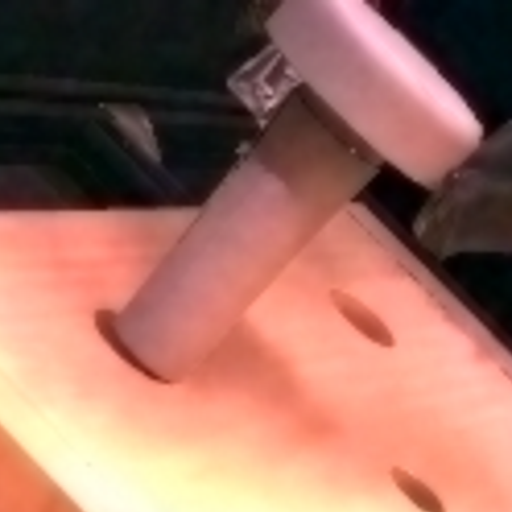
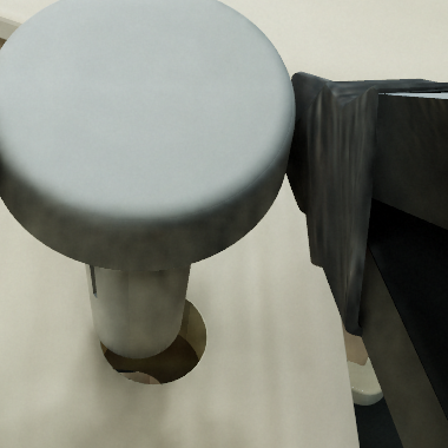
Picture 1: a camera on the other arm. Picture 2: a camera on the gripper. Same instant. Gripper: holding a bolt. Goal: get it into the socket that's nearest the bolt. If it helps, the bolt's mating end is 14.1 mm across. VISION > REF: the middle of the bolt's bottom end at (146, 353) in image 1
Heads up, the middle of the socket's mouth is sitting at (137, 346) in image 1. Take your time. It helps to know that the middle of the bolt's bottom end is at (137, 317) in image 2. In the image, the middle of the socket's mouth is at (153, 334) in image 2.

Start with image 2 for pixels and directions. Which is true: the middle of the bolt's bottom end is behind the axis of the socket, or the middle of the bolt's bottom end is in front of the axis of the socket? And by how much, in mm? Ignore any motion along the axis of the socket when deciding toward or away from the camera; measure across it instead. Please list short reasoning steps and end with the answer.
Image 2: lower end at (137, 317), socket at (153, 334)
Image 1: lower end at (146, 353), socket at (137, 346)
Let g be the gap along the axis, d the offset away from image 2's camera, and s the offset to the right in image 2
s ≈ -2.6 mm
In image 2 it looks 2.4 mm out along the axis: 0.5 g + 0.87 d + 0.02 s = 2.4
In image 1 it looks 0.1 mm out along the axis: 0.94 g - 0.31 d + 0.11 s = 0.1
Solving: g = 1.1 mm, d = 2.2 mm
So: 2.2 mm behind

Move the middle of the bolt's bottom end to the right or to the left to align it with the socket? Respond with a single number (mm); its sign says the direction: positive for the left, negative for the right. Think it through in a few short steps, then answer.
Lower end at (137, 317), socket at (153, 334)
Gap along the axis ≈ 1.1 mm
Pushed straight in, it lands at (137, 321)
Its miss has a component of 16.9 px to the left
Scale that way ≈ 6.48 px/mm
Offset = 16.9 / 6.48 = 2.6 mm
So: -2.6

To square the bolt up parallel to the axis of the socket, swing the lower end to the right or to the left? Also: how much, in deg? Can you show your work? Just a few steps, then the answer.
Lower end at (137, 317)
50 mm back along its center line: (140, 118)
If it were straight, that would be at (147, 87)
The difference has a component of 5.7 px to the left
At about 8.88 px/mm, that's 5.7 / 8.88 = 0.6 mm
Its upper end leans asin(0.6 / 50) = 1° that way, so its lower end points to the right
So: 1° left

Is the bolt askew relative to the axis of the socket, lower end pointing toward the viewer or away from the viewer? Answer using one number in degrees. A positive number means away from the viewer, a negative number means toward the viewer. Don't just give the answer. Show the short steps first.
If it were straight, the bolt would be seen about 31° from end-on
It's seen about 25° from end-on
Its upper end leans 31 - 25 = 6° toward the viewer, so its lower end points away from the viewer
So: +6

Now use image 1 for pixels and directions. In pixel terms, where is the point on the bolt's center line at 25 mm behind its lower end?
(255, 223)

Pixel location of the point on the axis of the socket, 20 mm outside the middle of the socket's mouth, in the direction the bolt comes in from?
(216, 242)

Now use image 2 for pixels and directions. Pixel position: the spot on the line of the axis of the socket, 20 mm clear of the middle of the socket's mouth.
(158, 259)

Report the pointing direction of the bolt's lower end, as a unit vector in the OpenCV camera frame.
[-0.04, 0.62, 0.78]

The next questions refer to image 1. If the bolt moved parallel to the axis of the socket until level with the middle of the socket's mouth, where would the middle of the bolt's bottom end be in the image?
(142, 359)

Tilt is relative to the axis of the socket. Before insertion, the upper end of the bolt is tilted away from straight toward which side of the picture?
Right

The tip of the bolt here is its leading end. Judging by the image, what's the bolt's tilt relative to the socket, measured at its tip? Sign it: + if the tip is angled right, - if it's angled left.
-3°
